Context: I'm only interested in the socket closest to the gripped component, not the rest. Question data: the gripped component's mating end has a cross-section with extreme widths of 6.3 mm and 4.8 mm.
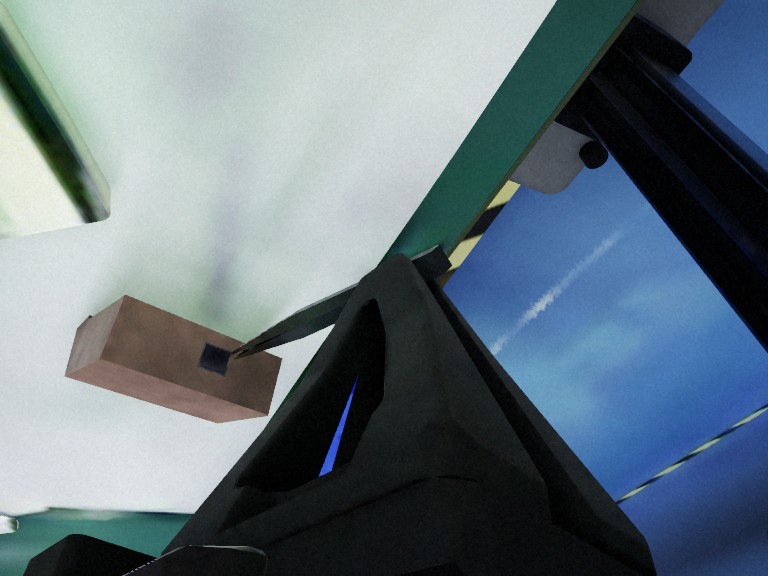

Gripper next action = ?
Tilt the gripped component's rear end 4° toward the bottom of the picture and 4° nearer to the camera, pivoting on its leading end. Turn it 37° anticlockwise, as seen from its rear end. Shift the gripped component 0.52 cm further from the camera. Then push it straight in.

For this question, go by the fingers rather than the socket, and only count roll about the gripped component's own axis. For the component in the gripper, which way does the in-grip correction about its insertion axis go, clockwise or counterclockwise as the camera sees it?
counterclockwise

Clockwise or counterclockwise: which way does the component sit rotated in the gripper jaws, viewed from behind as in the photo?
Clockwise

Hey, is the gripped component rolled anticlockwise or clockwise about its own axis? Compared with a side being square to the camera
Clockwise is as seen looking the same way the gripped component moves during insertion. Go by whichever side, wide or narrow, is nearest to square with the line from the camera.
anticlockwise
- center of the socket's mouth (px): x=215, y=359
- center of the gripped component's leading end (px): x=238, y=352
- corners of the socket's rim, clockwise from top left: x=206, y=343, x=230, y=353, x=224, y=375, x=198, y=366
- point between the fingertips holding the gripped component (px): x=395, y=275
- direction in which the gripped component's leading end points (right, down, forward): [-0.68, 0.31, 0.66]

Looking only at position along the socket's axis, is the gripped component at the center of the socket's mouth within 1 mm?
no
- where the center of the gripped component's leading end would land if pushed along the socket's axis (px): x=203, y=363
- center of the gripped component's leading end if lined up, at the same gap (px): x=250, y=347
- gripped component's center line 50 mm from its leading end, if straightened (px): x=324, y=324
